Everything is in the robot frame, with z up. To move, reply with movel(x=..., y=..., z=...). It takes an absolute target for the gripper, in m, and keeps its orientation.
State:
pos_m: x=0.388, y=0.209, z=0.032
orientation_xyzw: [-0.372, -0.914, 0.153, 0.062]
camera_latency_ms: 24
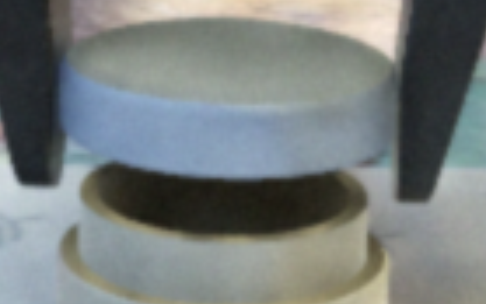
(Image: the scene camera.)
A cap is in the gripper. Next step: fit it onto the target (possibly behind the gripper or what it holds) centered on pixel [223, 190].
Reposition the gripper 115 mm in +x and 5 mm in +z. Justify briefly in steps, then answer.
Now at x=0.388, y=0.209, z=0.032
Move by x=0.115, y=0.000, z=0.005
x: 0.388 + 0.115 = 0.503
y: 0.209 + 0.000 = 0.209
z: 0.032 + 0.005 = 0.037
=> movel(x=0.503, y=0.209, z=0.037)
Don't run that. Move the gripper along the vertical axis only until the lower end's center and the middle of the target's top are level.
movel(x=0.388, y=0.209, z=0.025)
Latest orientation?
[-0.372, -0.914, 0.153, 0.062]
